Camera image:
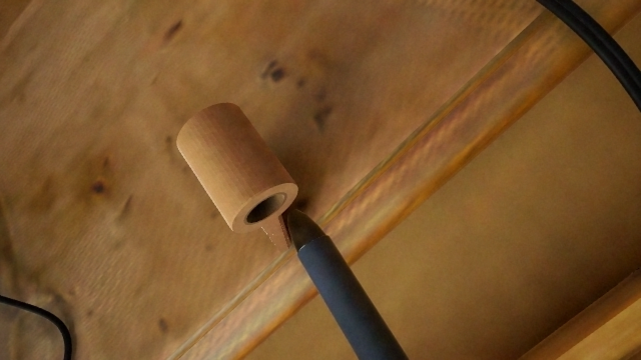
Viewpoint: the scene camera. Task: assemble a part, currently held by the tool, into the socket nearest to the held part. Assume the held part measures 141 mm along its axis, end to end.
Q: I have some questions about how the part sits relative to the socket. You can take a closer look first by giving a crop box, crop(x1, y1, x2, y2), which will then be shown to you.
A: crop(230, 190, 390, 350)
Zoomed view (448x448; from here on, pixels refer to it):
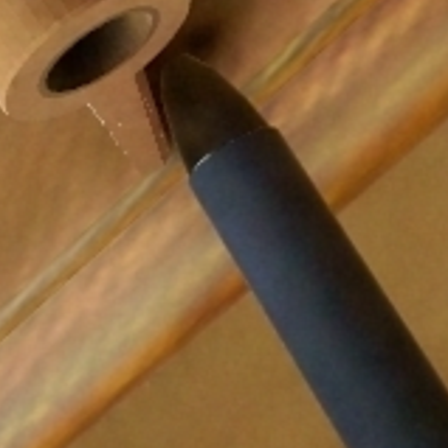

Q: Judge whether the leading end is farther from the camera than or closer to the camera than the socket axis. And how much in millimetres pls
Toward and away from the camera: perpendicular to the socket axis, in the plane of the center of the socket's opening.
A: 8 mm farther

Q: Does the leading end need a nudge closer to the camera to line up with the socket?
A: Yes

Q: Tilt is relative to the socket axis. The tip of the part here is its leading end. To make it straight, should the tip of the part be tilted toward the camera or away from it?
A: The tip should be tilted 9° toward the camera.

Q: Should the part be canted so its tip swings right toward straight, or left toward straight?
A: Left

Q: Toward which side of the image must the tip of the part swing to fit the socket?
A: Left
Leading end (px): (174, 62)
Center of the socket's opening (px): (99, 52)
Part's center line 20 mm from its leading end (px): (273, 221)
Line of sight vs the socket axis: 68°
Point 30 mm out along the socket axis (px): (280, 309)
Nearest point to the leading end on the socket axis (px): (113, 71)
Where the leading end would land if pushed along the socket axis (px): (161, 44)
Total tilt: 10°
